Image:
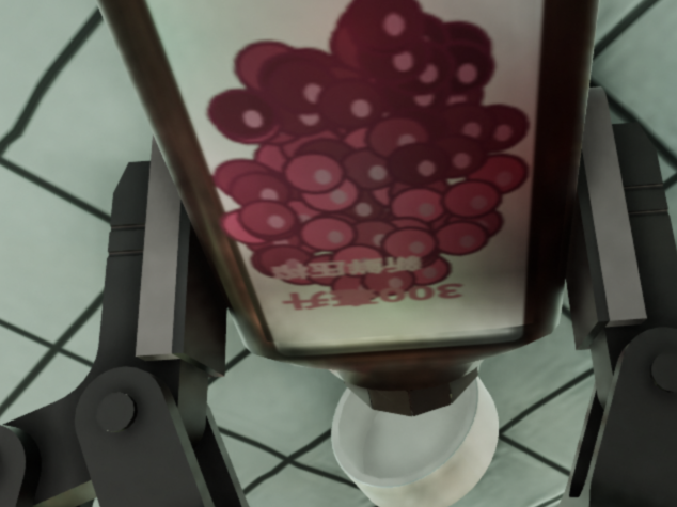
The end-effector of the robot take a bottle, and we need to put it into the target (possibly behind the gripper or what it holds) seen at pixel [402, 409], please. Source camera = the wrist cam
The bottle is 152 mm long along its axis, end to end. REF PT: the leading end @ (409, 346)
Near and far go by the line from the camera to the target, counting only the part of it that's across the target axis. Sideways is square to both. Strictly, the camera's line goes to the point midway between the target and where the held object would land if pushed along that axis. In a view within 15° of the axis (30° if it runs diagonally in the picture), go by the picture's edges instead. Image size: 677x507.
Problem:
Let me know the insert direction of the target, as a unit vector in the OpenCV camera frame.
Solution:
[0.41, 0.72, 0.56]
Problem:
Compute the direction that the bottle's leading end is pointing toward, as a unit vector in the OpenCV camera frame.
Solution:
[0.07, 0.68, 0.73]
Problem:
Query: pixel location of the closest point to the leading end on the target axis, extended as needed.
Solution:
(364, 361)
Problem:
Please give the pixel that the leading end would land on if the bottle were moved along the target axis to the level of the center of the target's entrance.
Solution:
(445, 396)
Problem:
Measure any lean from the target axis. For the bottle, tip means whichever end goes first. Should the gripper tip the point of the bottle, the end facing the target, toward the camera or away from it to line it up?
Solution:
Toward the camera
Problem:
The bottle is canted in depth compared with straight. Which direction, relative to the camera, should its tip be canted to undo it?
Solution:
Toward the camera
